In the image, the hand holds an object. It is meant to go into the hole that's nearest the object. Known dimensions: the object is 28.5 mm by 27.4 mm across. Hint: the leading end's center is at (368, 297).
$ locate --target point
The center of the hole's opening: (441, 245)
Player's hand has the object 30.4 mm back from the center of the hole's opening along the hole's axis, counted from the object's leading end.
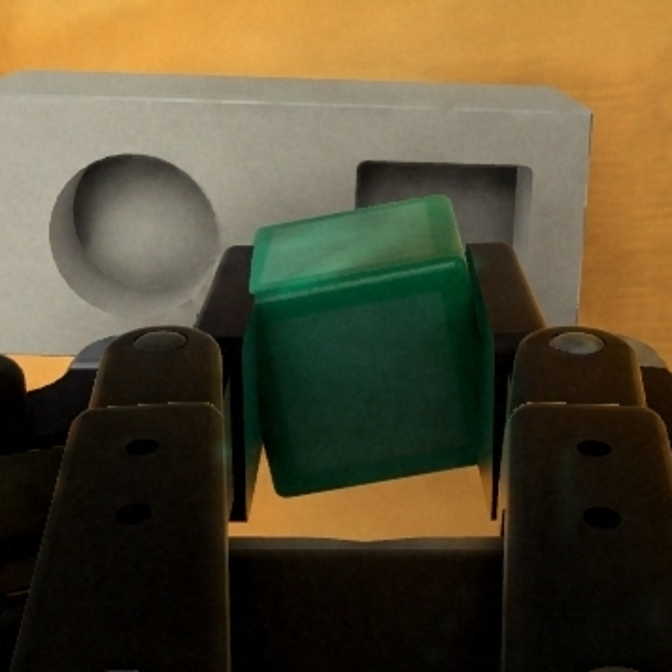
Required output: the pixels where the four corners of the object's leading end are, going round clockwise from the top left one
(251, 226), (448, 190), (480, 365), (291, 399)
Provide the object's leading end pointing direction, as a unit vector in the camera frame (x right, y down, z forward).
[0.00, -0.27, 0.96]
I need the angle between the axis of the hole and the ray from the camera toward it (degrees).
15 deg
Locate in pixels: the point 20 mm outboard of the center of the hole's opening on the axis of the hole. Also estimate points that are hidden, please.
(452, 277)
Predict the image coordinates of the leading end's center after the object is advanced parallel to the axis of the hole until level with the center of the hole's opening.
(364, 245)
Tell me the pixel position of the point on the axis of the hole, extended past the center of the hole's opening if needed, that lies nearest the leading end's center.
(458, 297)
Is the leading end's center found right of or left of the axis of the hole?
left
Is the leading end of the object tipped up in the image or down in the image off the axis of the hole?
up
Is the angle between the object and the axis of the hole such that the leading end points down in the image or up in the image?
up
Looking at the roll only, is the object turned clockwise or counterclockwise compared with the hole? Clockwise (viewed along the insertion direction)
counterclockwise
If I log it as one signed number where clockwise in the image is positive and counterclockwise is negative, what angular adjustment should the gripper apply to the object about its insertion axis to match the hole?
13°
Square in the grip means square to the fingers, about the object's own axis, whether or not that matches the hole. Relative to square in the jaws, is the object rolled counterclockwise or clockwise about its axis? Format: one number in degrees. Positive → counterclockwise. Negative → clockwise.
11
